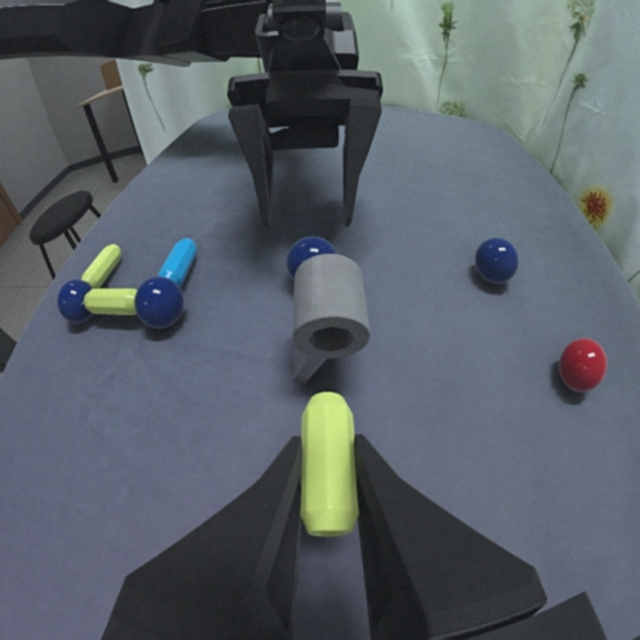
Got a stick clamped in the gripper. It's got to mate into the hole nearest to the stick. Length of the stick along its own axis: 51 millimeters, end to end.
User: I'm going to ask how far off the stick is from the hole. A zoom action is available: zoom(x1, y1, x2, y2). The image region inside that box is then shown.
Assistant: zoom(110, 250, 470, 610)
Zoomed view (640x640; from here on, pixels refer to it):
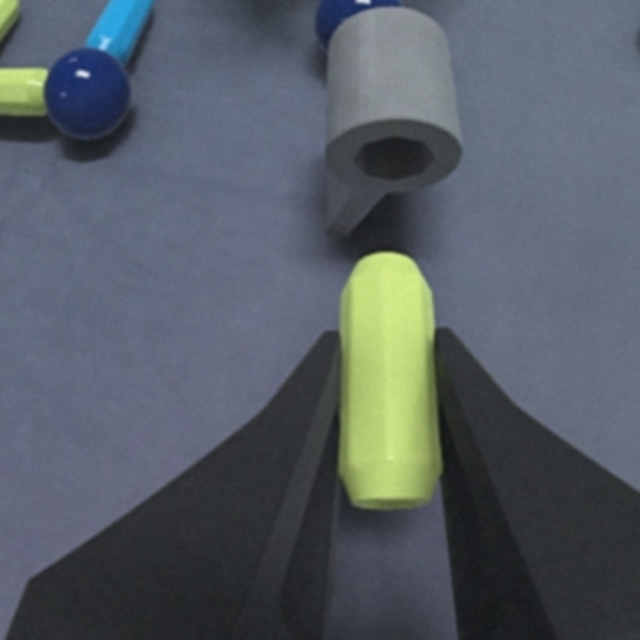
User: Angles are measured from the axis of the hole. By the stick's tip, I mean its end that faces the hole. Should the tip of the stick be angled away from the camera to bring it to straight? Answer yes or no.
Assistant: no
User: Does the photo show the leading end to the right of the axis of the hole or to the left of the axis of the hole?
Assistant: left
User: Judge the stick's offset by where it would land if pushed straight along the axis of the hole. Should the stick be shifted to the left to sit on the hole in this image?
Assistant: No
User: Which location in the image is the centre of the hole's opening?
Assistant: (393, 159)
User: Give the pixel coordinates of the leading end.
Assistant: (385, 269)
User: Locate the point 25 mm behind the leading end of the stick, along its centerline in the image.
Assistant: (388, 373)
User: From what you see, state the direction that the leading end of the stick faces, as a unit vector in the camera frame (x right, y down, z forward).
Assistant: [-0.01, -0.67, 0.74]
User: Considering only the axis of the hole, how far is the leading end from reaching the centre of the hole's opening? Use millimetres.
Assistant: 29 mm
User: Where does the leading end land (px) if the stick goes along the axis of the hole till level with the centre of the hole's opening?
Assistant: (381, 159)
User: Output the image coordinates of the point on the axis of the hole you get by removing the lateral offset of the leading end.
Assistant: (399, 268)
